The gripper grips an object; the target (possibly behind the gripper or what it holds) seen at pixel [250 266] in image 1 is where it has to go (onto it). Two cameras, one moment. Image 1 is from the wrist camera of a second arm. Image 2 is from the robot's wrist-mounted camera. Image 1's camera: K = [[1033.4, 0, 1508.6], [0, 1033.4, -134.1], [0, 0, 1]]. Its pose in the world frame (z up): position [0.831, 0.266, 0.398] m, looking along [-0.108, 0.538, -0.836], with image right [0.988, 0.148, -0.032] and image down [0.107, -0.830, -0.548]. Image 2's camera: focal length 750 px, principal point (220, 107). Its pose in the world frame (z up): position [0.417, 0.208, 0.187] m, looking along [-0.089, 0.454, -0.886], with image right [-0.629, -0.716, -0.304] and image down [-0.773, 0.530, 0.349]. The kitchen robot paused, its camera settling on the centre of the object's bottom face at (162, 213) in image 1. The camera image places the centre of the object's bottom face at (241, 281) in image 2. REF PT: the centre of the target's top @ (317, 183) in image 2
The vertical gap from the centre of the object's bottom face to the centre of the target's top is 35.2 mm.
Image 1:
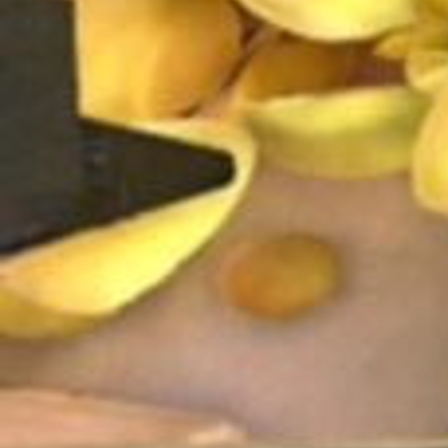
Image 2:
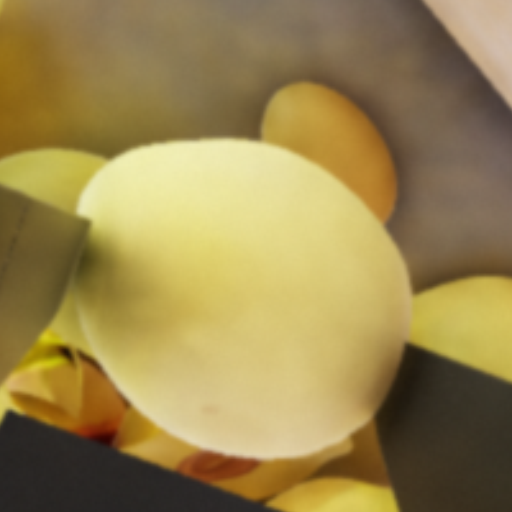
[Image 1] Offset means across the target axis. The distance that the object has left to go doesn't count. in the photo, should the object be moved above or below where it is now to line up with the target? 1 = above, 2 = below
2
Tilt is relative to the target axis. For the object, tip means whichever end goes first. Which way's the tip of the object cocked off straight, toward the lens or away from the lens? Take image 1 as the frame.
Toward
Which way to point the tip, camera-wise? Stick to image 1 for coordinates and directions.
Away from the camera.
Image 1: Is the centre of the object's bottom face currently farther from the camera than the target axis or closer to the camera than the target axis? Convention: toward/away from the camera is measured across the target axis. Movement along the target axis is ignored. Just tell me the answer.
closer
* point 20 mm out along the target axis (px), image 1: (187, 252)
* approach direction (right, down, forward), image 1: [0.03, 0.55, 0.84]
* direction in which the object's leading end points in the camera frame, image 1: [0.27, 0.57, 0.77]
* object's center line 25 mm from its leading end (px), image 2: (221, 394)
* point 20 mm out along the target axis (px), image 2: (298, 226)
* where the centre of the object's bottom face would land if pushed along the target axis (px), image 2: (283, 197)
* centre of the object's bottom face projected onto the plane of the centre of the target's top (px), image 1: (274, 240)
